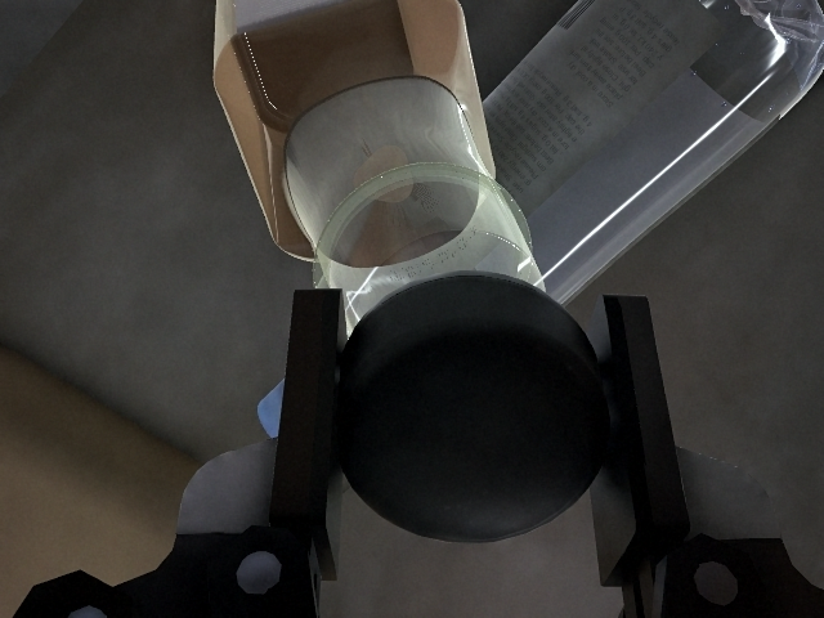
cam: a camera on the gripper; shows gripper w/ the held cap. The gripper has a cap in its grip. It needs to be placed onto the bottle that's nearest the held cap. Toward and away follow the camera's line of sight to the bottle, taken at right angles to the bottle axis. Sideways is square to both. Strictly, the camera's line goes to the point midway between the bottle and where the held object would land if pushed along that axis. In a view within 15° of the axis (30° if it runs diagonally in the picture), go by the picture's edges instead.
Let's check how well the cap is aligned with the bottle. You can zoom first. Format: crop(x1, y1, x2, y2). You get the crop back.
crop(250, 150, 640, 540)
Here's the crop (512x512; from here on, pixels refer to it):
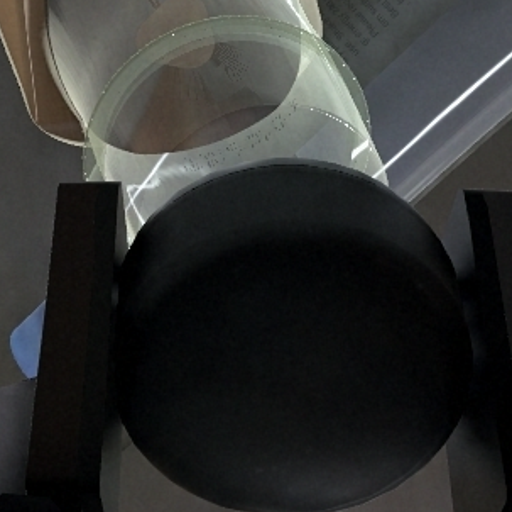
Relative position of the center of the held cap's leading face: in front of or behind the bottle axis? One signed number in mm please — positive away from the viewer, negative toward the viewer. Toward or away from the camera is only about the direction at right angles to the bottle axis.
+8.1
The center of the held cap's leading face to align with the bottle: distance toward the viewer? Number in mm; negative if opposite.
+8.1
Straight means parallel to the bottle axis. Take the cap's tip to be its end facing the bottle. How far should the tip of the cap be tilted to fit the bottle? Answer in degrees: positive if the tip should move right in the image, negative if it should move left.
-9°
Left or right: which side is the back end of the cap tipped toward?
Left
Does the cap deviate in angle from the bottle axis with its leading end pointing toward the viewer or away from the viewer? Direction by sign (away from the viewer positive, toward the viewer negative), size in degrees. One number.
+7
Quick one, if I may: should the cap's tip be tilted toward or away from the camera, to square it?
Toward
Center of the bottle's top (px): (267, 224)
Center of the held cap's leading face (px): (283, 307)
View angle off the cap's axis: 33°
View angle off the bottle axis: 34°
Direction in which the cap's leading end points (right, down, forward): [0.00, -0.46, 0.89]
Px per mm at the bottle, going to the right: 8.5
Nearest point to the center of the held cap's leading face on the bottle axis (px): (278, 248)
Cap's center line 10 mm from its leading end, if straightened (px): (305, 359)
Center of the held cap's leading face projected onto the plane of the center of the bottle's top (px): (272, 282)
